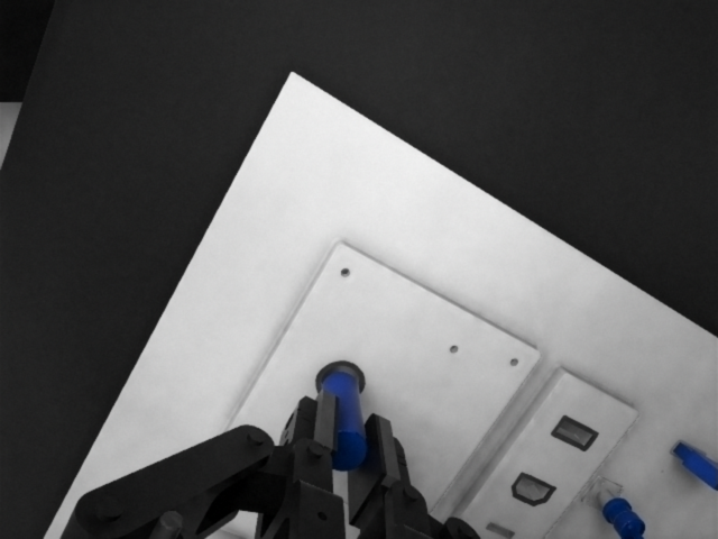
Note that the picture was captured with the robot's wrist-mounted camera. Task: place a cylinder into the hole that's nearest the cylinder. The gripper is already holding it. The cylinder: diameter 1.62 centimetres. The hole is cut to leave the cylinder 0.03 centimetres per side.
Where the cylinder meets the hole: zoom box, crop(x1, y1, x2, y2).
crop(250, 310, 400, 460)
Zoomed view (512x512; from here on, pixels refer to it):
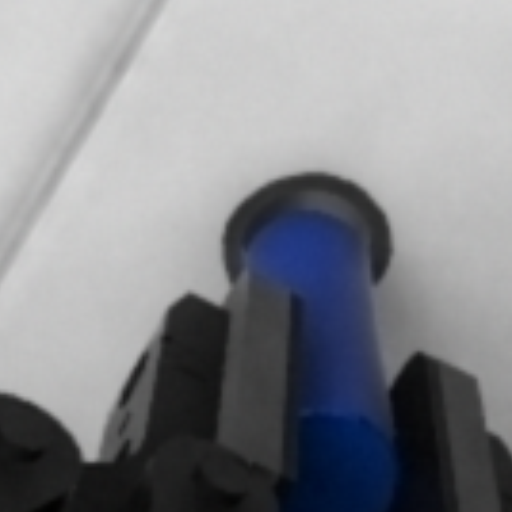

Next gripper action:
Tilt the cylinder's back end 3 degrees to the right and 5 degrees away from the viewer, pivoting on its leading end. Then slide it straight in.

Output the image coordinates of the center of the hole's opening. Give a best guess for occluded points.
(306, 249)

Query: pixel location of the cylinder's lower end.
(306, 267)

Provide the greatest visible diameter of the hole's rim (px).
132 px

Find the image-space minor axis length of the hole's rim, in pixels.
116 px

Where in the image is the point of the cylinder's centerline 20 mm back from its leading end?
(311, 343)

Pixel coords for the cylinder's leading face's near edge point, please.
(295, 210)

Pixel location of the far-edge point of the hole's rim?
(316, 306)

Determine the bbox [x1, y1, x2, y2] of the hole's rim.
[240, 190, 371, 306]

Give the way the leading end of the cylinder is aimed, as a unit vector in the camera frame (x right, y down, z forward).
[-0.07, -0.23, 0.97]

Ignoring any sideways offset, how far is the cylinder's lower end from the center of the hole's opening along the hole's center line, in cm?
0.40 cm

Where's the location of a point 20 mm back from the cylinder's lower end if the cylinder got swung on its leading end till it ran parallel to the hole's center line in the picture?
(322, 354)

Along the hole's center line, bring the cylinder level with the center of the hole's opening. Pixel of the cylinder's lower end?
(303, 252)
